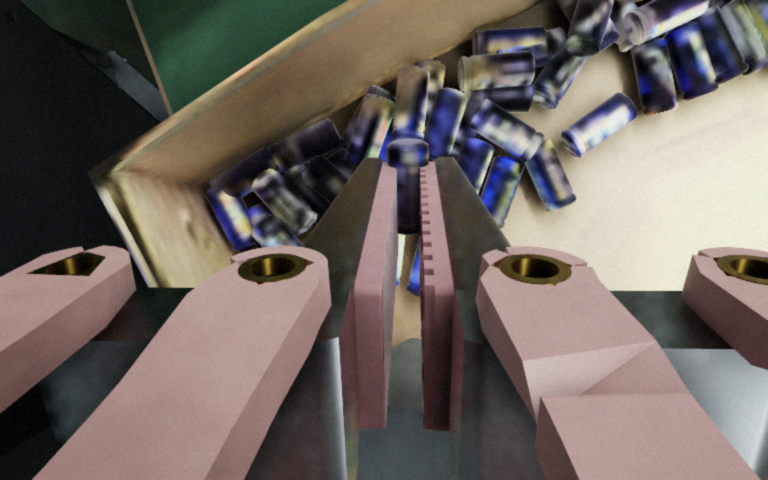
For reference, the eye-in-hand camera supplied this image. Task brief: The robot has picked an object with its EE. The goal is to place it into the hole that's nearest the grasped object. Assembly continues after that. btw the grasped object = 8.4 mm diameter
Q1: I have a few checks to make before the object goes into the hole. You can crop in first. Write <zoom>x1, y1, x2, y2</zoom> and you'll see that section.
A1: <zoom>220, 50, 610, 440</zoom>
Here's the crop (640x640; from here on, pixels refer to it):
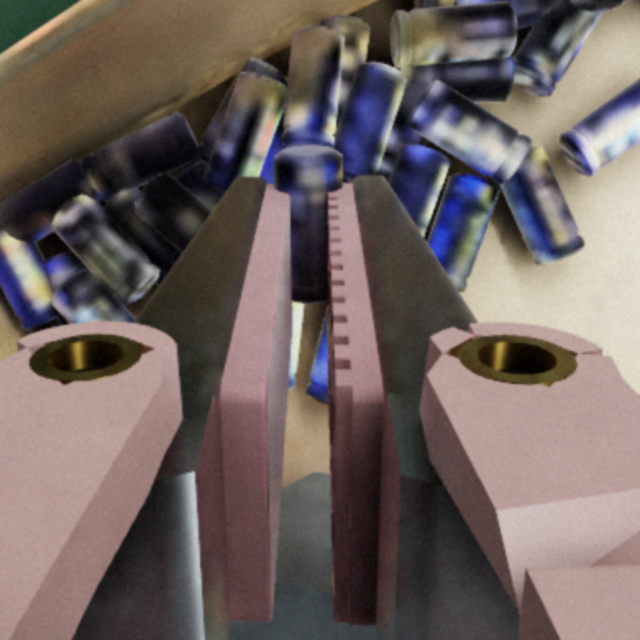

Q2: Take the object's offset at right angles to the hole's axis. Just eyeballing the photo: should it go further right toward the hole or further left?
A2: It should go further right.

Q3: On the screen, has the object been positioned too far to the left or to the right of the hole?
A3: It has been positioned too far to the left.
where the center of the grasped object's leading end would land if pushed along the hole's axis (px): (314, 542)
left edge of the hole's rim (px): (323, 554)
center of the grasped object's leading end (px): (310, 294)
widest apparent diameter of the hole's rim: 98 px
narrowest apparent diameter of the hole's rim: 33 px
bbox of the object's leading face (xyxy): [278, 282, 343, 306]
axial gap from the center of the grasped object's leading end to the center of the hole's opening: 32.3 mm
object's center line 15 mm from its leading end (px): (308, 178)

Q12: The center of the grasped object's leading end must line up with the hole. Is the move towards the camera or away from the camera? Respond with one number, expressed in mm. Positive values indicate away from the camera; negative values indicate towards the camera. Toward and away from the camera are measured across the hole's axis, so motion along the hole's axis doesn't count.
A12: -4.5

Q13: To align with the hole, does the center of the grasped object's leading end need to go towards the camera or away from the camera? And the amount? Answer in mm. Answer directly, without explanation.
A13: towards, 4.5 mm
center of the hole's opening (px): (372, 555)

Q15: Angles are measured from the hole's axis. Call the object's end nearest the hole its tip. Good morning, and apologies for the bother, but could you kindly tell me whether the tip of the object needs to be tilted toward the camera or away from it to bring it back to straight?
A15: Toward

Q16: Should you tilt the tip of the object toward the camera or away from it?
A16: toward
